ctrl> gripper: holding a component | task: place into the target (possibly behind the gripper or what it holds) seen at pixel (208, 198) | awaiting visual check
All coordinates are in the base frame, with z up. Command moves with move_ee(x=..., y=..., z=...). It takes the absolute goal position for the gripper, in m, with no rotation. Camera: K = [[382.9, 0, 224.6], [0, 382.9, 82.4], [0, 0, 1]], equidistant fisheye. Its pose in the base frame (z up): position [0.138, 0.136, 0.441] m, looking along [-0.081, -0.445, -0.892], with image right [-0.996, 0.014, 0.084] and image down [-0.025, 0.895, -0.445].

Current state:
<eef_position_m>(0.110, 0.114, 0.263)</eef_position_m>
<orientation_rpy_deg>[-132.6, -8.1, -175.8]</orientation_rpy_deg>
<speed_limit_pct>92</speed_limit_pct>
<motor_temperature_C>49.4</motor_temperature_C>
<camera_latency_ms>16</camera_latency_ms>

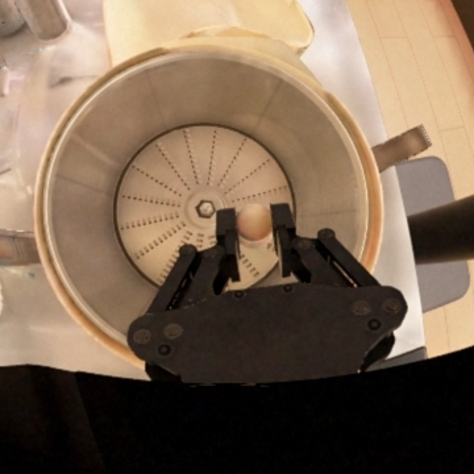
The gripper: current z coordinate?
0.263
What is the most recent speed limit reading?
92%
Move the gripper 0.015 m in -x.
move_ee(x=0.095, y=0.114, z=0.263)
